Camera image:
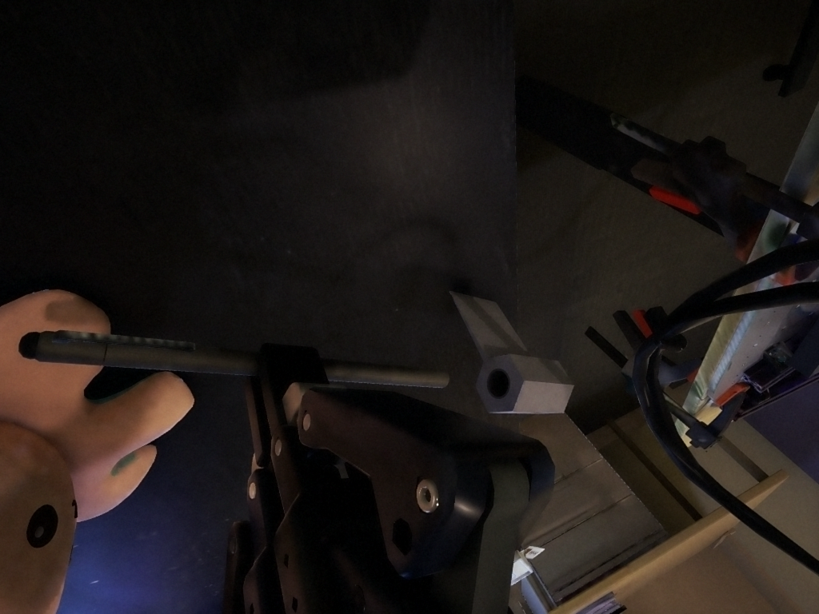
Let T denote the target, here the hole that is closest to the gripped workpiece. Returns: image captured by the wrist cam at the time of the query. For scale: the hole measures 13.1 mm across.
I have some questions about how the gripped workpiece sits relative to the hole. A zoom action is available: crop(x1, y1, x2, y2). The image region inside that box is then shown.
crop(390, 300, 560, 470)
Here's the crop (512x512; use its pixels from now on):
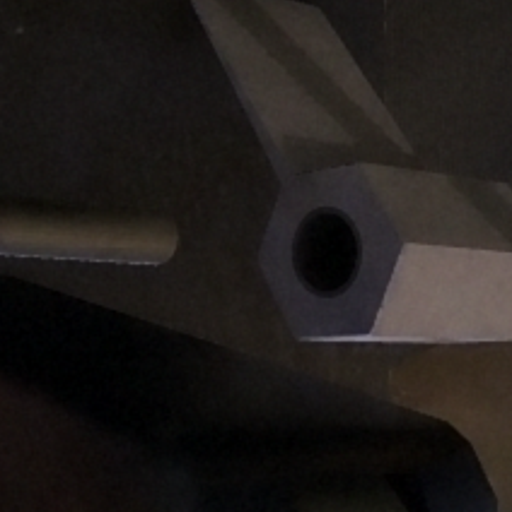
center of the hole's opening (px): [325, 251]
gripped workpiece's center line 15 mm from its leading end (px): [88, 231]
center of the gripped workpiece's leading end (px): [161, 237]
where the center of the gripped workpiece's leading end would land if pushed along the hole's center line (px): [295, 248]
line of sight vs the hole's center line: 41 deg
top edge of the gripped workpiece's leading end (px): [163, 210]
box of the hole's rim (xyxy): [296, 212, 356, 291]

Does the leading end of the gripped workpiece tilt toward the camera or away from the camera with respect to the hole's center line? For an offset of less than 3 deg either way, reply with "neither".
neither

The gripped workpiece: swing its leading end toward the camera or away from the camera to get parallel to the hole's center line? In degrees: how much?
0 deg

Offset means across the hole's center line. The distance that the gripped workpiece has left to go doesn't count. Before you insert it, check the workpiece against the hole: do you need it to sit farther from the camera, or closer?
Closer
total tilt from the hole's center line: 0 deg
